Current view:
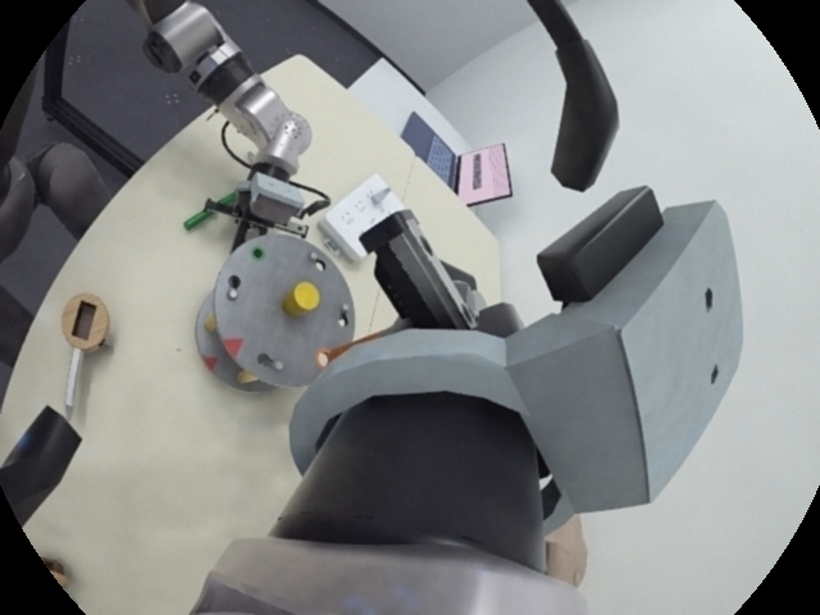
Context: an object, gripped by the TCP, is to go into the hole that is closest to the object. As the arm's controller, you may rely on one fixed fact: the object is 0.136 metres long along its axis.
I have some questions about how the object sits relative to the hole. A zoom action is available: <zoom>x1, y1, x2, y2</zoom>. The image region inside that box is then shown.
<zoom>260, 300, 390, 430</zoom>
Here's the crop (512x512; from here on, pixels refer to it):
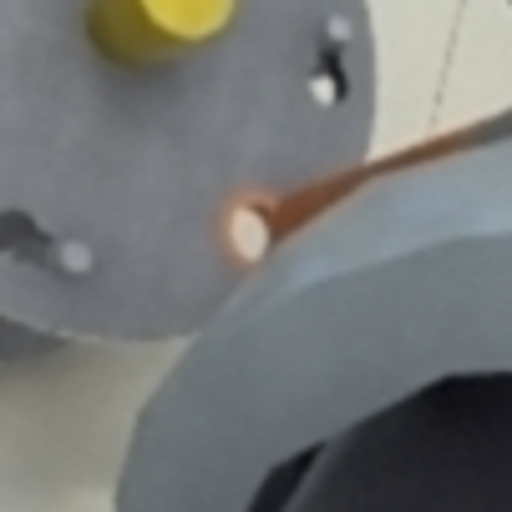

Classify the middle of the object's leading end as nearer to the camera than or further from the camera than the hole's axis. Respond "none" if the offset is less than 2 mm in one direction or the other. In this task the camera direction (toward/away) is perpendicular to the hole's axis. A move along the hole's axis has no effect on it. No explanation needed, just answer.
nearer

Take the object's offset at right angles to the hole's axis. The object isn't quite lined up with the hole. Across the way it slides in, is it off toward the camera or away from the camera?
toward

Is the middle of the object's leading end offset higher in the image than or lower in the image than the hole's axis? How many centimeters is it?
lower, 0.04 cm
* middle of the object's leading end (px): [288, 224]
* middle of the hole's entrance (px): [256, 231]
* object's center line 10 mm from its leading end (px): [315, 215]
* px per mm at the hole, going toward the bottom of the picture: 4.6
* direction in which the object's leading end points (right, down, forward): [-0.71, 0.30, 0.64]
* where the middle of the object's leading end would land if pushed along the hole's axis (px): [240, 238]
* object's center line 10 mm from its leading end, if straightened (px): [315, 216]
